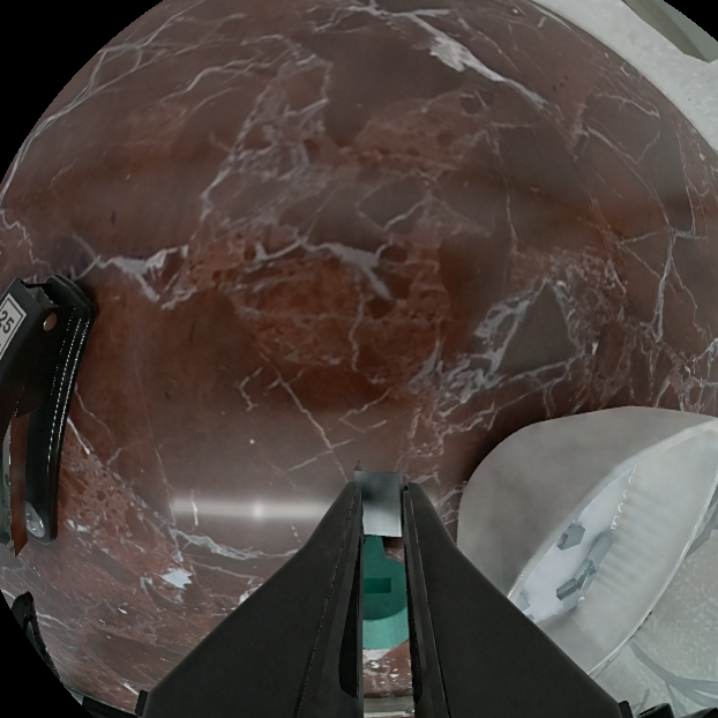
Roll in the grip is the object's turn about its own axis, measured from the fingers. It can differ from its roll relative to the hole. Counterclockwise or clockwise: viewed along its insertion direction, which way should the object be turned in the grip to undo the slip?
It should be turned counterclockwise in the grip.
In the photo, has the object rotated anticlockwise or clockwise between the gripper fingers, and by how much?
It has rotated 10° clockwise between the fingers.
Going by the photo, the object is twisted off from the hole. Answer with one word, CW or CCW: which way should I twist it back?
CCW
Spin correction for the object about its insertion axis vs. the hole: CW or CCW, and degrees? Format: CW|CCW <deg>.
CCW 10
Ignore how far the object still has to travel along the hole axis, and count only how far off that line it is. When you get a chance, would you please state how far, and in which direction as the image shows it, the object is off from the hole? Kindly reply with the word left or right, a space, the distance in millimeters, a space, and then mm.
right 7 mm
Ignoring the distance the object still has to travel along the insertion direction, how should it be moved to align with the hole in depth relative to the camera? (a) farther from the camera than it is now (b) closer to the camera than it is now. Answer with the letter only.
a
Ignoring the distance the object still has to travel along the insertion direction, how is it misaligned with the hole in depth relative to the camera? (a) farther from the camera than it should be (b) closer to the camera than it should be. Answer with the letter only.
b
